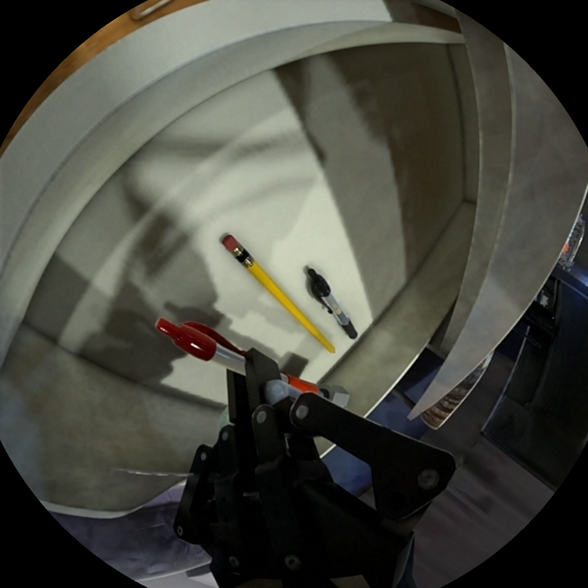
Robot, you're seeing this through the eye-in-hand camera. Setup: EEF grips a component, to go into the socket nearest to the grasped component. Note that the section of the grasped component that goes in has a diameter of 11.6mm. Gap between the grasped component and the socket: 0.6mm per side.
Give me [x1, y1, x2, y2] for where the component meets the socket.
[270, 340, 370, 440]
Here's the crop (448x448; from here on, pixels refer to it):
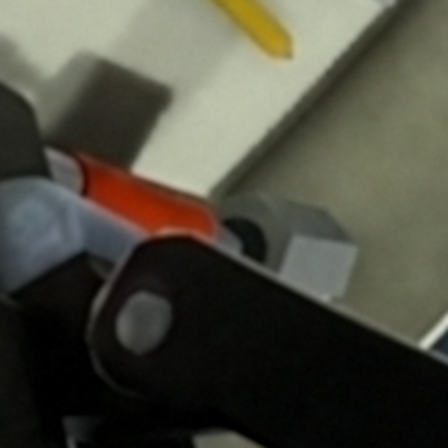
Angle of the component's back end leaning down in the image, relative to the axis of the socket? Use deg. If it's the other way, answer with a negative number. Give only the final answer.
-5
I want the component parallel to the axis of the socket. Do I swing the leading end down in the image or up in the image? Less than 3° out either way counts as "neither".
up
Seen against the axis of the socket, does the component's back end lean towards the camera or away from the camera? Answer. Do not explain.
away
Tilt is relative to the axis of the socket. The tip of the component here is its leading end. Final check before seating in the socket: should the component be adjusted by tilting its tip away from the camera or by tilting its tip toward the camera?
It should be adjusted by tilting its tip 4° away from the camera.
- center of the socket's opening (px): (236, 248)
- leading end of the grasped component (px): (231, 248)
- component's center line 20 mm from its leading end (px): (179, 231)
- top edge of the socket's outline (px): (241, 216)
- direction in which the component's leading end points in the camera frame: [0.55, 0.51, 0.66]
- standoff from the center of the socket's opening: 1 mm
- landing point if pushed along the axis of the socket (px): (234, 249)
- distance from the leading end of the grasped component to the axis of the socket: 0 mm
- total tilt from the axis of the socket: 7°
